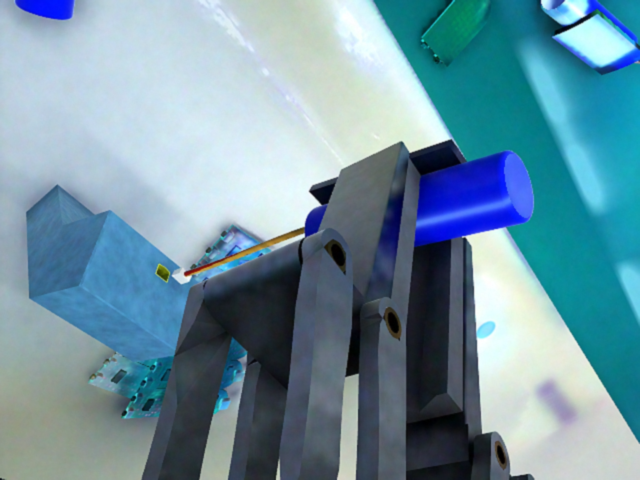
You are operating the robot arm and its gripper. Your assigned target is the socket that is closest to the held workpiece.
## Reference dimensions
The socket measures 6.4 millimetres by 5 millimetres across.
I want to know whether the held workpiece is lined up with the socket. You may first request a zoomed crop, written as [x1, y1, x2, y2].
[130, 200, 250, 320]
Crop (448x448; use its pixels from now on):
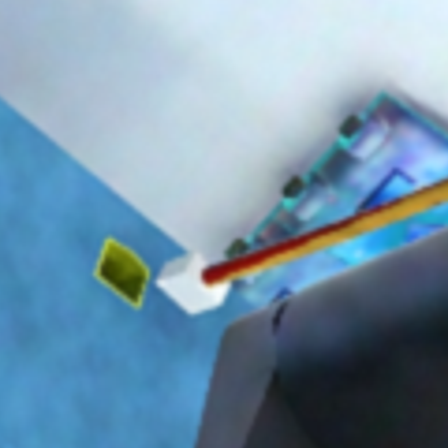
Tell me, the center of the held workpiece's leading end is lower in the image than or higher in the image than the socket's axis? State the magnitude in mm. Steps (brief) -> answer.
Leading end at [178, 286], socket at [123, 271]
Gap along the axis ≈ 5.5 mm
Pushed straight in, it lands at [140, 296]
Its miss has a component of 28.3 px toward the bottom of the picture
Scale that way ≈ 9.1 px/mm
Offset = 28.3 / 9.1 = 3.1 mm
Final answer: 3.1 mm lower
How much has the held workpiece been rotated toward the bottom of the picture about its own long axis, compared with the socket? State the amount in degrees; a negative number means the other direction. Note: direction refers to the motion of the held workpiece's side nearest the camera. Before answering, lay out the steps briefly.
Across its leading end, its midline runs from [161, 270] to [196, 303]
Matched to the socket, that would run from [159, 274] to [198, 299]
So it's rolled about 10° toward the top of the picture
Final answer: -10
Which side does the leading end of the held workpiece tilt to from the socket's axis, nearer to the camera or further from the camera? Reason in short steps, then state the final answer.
If it were straight, the held workpiece would be seen about 49° from end-on
It's seen about 37° from end-on
Its rear end leans 49 - 37 = 12° nearer to the camera, so its leading end points further from the camera
Final answer: further
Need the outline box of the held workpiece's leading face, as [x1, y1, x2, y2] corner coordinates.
[153, 258, 203, 315]
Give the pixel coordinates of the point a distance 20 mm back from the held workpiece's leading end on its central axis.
[296, 256]
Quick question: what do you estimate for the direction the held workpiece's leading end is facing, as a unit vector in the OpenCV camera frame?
[-0.75, 0.19, 0.63]
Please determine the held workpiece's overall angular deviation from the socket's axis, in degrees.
12
